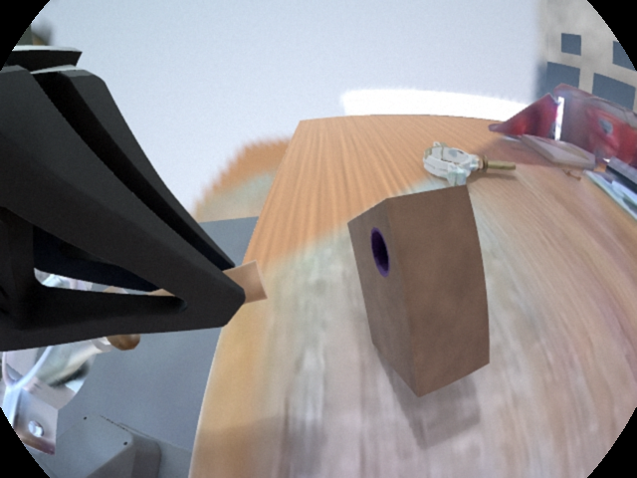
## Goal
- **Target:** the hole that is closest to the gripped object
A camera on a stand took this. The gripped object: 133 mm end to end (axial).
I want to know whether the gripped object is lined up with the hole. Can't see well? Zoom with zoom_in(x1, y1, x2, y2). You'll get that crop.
zoom_in(200, 130, 430, 360)
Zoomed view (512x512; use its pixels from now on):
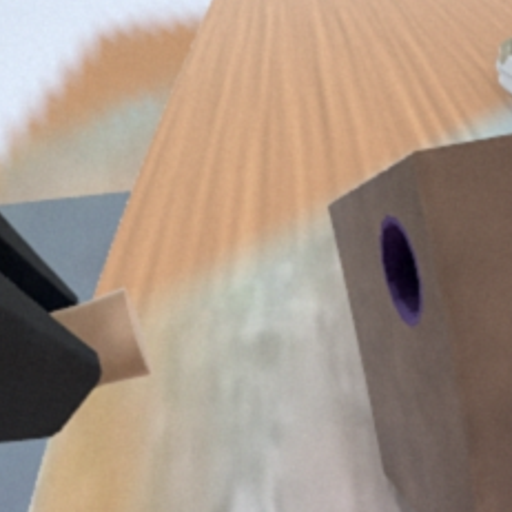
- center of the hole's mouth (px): [399, 271]
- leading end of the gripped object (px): [138, 331]
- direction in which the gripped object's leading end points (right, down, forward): [0.94, -0.29, 0.17]
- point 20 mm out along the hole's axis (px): [266, 303]
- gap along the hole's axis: 37.5 mm
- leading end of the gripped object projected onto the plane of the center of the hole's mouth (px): [412, 268]
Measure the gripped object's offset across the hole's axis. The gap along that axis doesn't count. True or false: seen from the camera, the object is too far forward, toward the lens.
True
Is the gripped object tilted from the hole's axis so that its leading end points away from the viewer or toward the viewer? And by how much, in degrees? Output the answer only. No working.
away, 4°
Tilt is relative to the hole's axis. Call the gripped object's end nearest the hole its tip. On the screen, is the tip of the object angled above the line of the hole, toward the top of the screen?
Yes
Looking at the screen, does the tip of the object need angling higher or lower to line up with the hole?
Lower
